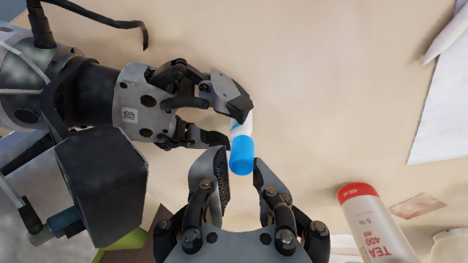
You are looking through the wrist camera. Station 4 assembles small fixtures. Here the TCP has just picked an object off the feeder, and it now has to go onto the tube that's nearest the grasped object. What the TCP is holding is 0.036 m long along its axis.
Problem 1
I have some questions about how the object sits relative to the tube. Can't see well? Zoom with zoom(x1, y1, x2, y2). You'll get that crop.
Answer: zoom(190, 100, 290, 200)
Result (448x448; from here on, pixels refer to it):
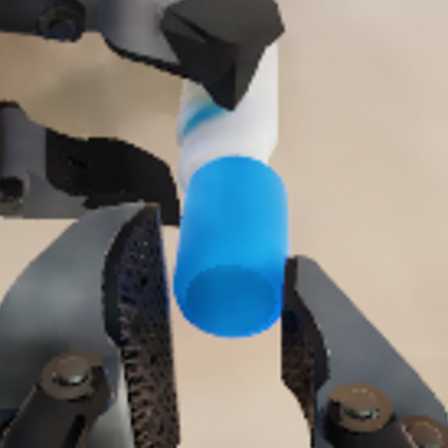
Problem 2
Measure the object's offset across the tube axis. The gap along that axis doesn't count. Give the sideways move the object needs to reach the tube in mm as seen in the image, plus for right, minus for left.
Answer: -4 mm
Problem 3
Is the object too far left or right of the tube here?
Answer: right
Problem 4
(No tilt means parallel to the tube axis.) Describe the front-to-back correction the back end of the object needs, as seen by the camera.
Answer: Leaning away from the camera
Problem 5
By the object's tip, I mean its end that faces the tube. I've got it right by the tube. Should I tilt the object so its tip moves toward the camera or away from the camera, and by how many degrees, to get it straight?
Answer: Tip toward the camera, 8.0°
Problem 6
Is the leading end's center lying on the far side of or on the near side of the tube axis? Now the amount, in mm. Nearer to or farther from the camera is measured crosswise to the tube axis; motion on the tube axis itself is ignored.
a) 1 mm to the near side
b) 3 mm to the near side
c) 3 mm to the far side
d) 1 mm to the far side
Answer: c
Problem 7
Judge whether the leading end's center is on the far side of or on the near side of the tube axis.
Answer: far side
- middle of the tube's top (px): [222, 181]
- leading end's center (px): [235, 198]
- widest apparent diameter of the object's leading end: 103 px
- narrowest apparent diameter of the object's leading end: 85 px
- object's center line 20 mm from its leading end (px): [233, 250]
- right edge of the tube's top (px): [267, 184]
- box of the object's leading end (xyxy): [184, 154, 287, 239]
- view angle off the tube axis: 41.3°
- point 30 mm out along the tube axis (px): [214, 275]
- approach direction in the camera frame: [0.08, -0.62, 0.78]
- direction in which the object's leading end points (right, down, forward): [0.07, -0.50, 0.86]
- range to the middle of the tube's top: 18.9 cm
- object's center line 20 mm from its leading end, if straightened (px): [232, 260]
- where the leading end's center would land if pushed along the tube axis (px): [236, 190]
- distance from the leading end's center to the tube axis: 4 mm
